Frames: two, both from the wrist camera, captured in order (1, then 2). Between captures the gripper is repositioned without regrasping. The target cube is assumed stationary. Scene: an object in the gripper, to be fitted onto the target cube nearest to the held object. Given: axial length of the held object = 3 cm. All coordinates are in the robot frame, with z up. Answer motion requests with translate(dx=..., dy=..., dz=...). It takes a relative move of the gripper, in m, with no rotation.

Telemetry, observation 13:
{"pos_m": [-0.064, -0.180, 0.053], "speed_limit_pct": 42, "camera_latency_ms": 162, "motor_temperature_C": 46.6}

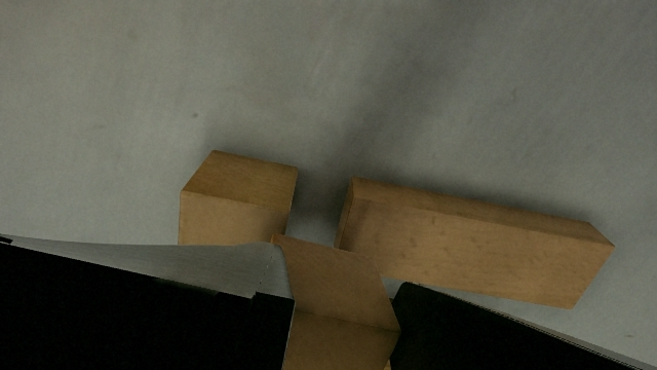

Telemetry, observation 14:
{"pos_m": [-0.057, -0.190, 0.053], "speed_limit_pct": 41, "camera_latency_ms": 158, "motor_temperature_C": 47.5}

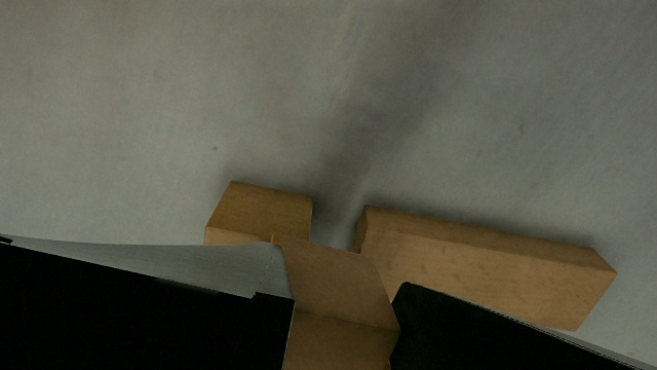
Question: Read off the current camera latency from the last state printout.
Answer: 158 ms
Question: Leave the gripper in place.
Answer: translate(dx=0.000, dy=0.000, dz=0.000)
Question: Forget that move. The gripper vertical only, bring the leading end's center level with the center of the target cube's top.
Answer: translate(dx=0.000, dy=0.000, dz=-0.005)
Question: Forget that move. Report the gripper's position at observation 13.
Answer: [-0.064, -0.180, 0.053]
